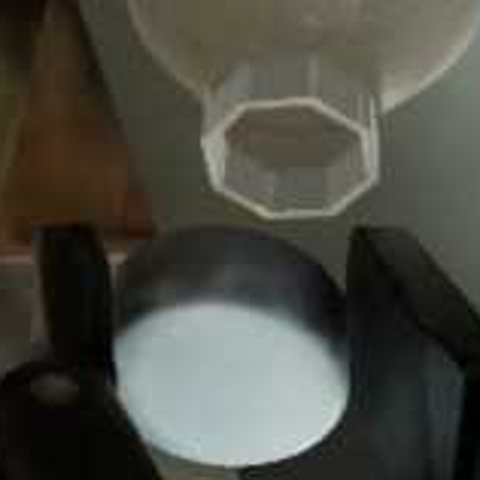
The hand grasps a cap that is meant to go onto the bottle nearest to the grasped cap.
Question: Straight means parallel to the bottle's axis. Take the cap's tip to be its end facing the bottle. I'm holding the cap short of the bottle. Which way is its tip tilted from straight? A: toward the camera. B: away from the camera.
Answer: B
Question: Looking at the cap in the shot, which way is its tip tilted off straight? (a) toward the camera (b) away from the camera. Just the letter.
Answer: b
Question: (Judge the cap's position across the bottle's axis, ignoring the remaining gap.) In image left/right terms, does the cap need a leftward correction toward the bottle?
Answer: No
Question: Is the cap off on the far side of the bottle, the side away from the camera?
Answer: Yes
